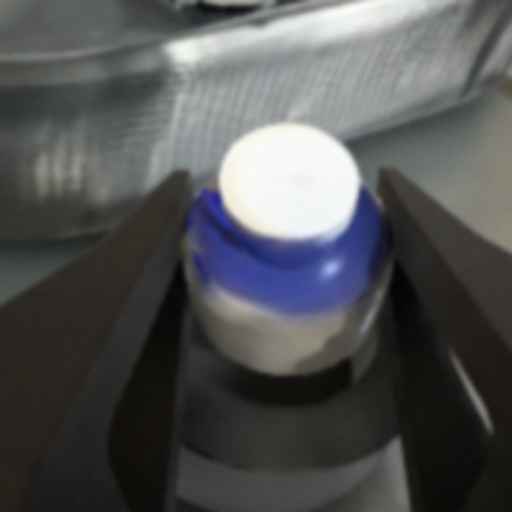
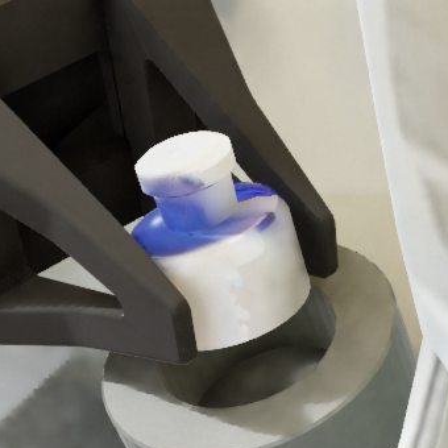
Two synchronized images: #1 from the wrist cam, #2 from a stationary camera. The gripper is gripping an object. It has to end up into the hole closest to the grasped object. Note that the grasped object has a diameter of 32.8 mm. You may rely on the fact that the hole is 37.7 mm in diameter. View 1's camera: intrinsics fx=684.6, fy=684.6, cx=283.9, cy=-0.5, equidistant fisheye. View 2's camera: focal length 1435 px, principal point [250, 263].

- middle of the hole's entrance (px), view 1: [278, 313]
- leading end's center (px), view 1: [286, 286]
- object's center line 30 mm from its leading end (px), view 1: [292, 190]
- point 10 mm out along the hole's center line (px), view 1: [287, 284]
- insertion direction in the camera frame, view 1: [-0.17, 0.83, 0.53]
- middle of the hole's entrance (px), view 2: [245, 339]
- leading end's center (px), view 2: [230, 304]
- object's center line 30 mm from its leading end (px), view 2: [184, 169]
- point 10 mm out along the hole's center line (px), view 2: [229, 303]
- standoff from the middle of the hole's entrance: 9.4 mm
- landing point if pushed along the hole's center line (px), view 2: [245, 338]
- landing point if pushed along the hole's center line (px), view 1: [277, 314]
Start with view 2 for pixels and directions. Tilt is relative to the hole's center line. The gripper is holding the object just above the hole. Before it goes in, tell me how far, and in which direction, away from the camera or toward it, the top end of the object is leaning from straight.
10 degrees, away from the camera
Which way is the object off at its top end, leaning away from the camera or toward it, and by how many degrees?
Away from the camera, 10°
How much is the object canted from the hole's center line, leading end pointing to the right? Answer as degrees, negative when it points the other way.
-5
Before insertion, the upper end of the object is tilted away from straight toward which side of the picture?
Right
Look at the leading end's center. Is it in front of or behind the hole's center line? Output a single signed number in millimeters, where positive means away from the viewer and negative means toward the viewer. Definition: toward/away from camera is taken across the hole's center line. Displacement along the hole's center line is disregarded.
0.2
